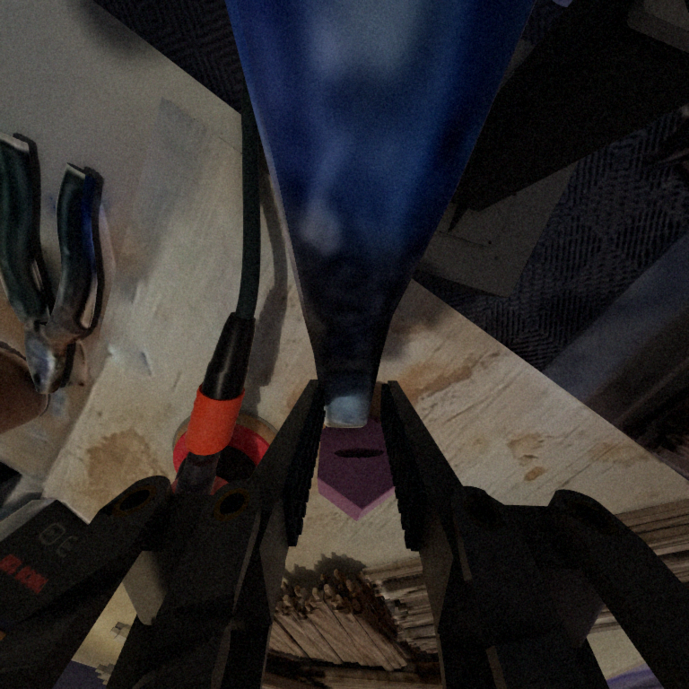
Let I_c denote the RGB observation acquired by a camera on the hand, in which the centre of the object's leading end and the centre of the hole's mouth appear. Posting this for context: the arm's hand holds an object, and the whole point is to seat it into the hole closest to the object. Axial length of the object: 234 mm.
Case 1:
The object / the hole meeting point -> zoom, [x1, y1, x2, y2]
[200, 250, 420, 470]
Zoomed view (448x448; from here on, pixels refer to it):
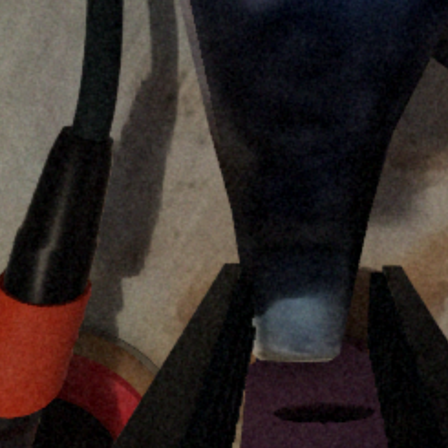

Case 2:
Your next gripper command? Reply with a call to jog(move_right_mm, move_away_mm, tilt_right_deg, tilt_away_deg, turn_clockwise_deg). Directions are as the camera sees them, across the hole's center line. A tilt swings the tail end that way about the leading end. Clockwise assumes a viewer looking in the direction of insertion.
jog(11.9, -10.4, -1, 9, 0)
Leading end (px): (295, 360)
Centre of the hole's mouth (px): (324, 412)
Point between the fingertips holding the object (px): (311, 308)
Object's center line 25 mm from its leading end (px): (298, 330)
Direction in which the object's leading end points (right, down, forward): [-0.04, 0.64, 0.77]
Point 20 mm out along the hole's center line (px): (331, 384)
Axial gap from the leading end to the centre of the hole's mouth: 9.0 mm
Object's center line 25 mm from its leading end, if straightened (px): (300, 317)
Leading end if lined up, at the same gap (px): (327, 400)
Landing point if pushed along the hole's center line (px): (294, 373)
